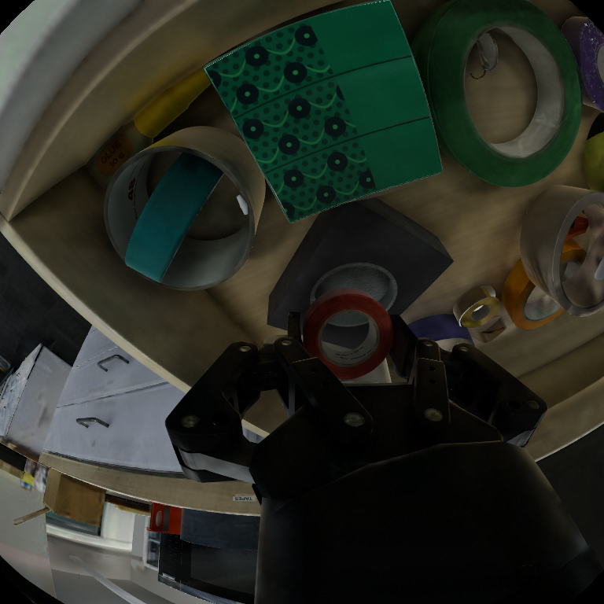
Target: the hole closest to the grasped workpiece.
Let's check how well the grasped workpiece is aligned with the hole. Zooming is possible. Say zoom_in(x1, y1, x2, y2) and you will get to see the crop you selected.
zoom_in(230, 220, 440, 430)
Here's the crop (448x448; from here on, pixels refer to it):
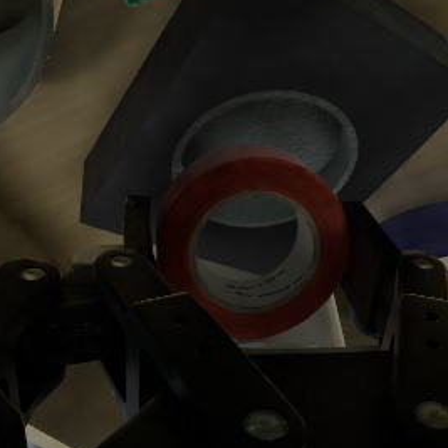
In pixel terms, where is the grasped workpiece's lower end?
(245, 230)
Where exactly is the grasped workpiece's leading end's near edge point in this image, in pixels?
(222, 146)
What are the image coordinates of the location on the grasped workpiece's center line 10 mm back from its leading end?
(250, 243)
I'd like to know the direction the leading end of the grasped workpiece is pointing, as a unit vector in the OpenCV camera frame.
[0.00, -0.25, 0.97]
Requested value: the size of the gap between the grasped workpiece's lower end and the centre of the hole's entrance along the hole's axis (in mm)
19
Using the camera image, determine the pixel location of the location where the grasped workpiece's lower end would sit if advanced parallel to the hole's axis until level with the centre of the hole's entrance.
(237, 185)
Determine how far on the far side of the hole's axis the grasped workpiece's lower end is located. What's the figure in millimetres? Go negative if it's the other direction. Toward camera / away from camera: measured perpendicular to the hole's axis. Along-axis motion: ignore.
6
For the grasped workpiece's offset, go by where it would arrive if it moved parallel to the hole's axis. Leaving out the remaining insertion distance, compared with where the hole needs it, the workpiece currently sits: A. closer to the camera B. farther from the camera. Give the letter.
B
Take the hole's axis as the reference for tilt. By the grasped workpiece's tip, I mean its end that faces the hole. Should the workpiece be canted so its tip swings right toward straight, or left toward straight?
Right
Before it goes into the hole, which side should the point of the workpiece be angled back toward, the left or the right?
It should be angled back toward the right.
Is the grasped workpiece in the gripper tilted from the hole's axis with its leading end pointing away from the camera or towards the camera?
Away
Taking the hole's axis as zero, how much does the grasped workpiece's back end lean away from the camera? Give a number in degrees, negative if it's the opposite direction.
-30
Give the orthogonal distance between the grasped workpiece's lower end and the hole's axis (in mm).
12
